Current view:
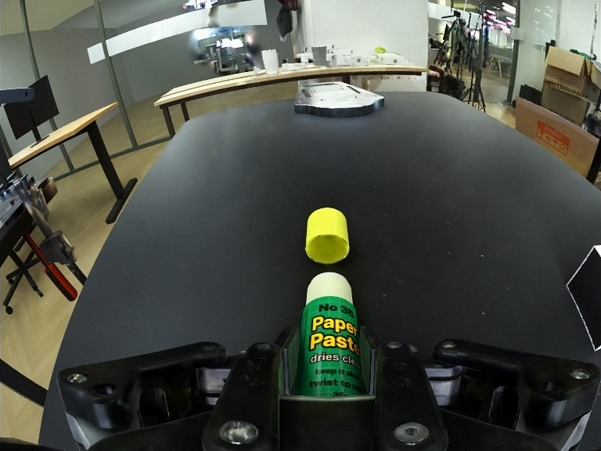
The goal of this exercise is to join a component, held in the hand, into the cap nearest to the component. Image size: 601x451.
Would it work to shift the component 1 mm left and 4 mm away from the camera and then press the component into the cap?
No. That move goes the wrong way. Swing the component's tail end 13.3° away from the camera, pivoting on its leading end. Shift the component 1 mm left and 4 mm towards the camera. Then slide it straight in.
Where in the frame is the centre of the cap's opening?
[327, 249]
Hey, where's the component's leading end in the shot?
[329, 287]
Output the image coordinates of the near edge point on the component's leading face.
[329, 271]
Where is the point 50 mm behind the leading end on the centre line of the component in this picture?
[329, 352]
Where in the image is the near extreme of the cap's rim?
[327, 235]
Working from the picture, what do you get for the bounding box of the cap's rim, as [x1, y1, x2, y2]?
[307, 235, 347, 262]
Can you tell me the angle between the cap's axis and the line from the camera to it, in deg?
45.7°
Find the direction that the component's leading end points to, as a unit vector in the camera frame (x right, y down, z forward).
[0.08, -0.46, 0.89]
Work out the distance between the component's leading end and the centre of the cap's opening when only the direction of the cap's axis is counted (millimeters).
29 mm
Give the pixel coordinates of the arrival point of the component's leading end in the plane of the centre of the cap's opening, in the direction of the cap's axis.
[328, 253]
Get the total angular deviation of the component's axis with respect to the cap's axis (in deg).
13.3°
